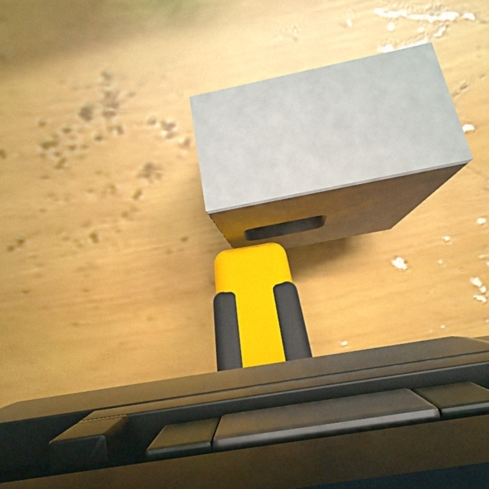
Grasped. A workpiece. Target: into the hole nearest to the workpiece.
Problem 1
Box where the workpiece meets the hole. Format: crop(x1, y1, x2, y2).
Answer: crop(120, 120, 410, 410)
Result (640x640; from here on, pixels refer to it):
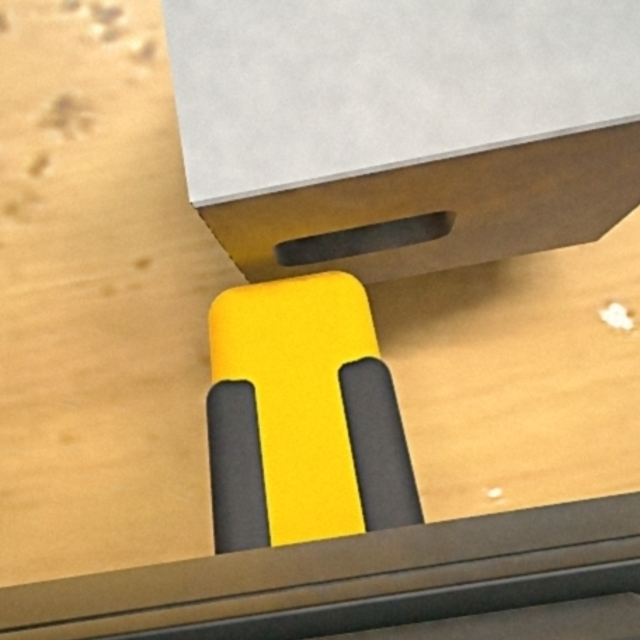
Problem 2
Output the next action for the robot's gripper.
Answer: Tilt the workpiece's tail end 22.4° away from the viewer, pivoting on its leading end. Roll it 2.1° anticlockwise, as seen from its tail end. Shift the workpiece 16.2 mm to the right and 8.3 mm toward the viewer. Then guide it straight in.
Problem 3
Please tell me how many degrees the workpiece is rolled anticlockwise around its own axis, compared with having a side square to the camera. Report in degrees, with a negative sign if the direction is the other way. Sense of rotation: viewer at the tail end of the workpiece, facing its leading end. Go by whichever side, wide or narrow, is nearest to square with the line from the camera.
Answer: +2.4
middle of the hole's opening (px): x=363, y=241
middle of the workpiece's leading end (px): x=285, y=293
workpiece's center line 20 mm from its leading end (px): x=299, y=384
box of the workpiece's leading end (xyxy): [218, 265, 351, 319]
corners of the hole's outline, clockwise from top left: x=268, y=244, x=460, y=207, x=447, y=238, x=280, y=269
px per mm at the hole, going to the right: 5.5
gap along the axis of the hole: 5.3 mm
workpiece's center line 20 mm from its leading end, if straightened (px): x=303, y=395
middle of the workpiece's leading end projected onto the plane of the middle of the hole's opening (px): x=281, y=267
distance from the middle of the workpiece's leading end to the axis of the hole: 18.3 mm
